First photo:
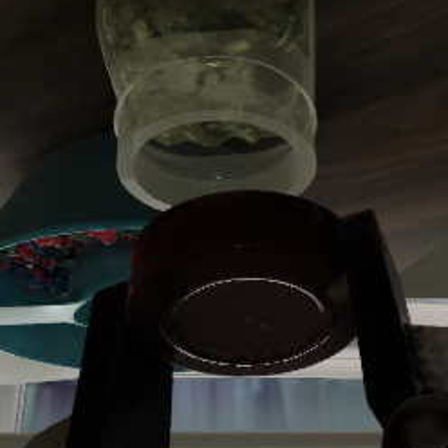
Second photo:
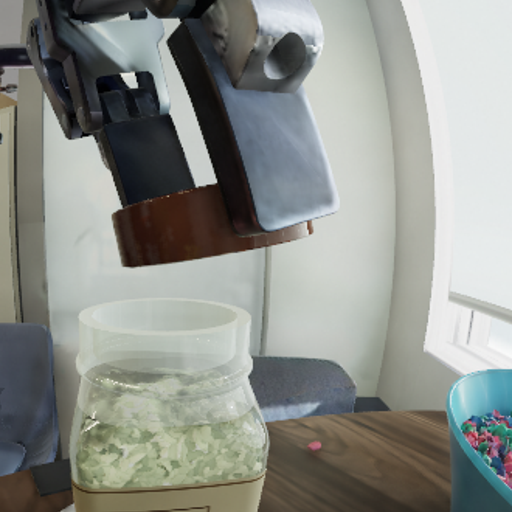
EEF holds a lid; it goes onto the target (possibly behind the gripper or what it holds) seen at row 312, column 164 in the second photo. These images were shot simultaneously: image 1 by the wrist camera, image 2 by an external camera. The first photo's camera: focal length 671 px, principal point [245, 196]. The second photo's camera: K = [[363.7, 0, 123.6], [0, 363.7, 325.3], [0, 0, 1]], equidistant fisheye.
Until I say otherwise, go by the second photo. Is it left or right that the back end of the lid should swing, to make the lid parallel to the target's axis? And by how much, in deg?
11° right
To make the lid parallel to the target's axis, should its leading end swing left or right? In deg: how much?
11° left
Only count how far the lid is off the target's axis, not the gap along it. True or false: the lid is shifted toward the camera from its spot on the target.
False
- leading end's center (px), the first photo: [245, 267]
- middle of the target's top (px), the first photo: [217, 171]
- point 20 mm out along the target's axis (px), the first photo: [218, 268]
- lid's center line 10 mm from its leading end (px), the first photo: [247, 310]
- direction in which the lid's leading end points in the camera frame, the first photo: [-0.03, -0.74, 0.68]
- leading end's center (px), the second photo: [217, 246]
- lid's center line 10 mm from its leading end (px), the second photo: [208, 204]
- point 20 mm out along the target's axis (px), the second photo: [164, 220]
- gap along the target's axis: 14.2 mm
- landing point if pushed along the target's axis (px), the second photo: [216, 307]
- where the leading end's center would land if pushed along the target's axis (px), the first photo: [243, 203]
